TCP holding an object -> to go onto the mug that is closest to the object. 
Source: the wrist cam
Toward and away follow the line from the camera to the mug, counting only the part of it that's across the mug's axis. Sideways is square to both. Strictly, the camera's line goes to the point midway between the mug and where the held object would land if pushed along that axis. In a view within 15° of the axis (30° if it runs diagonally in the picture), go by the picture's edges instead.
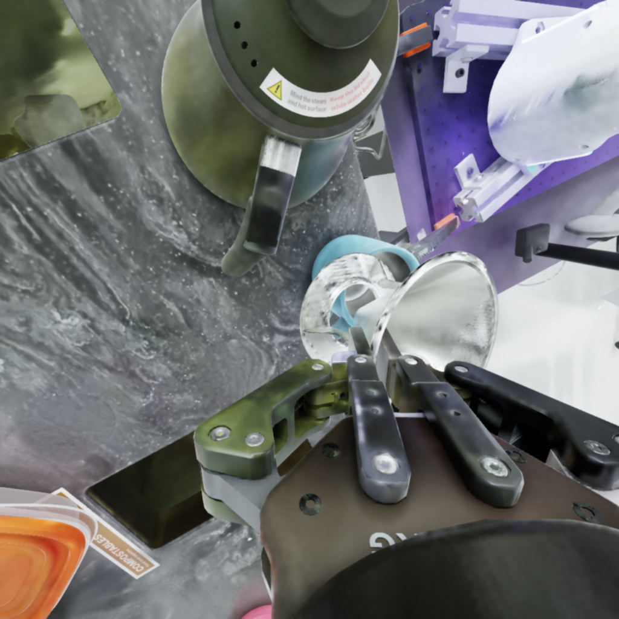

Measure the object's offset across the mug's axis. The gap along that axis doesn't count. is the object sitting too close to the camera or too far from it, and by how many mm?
too close to the camera, 24.9 mm
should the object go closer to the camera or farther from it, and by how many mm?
farther from the camera, 24.9 mm
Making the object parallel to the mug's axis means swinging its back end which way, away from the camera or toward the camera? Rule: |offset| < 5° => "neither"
toward
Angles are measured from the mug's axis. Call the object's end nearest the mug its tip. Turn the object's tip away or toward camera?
away
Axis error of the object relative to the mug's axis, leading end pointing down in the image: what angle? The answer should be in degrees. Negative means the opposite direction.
+10
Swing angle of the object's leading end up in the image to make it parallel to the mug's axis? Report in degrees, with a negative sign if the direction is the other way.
+10
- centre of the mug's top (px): (384, 292)
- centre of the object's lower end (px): (353, 314)
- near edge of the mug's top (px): (349, 269)
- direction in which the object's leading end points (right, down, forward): [-0.50, -0.23, 0.84]
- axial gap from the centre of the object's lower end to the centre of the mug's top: 16.2 mm
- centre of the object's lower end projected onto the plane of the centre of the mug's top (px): (345, 307)
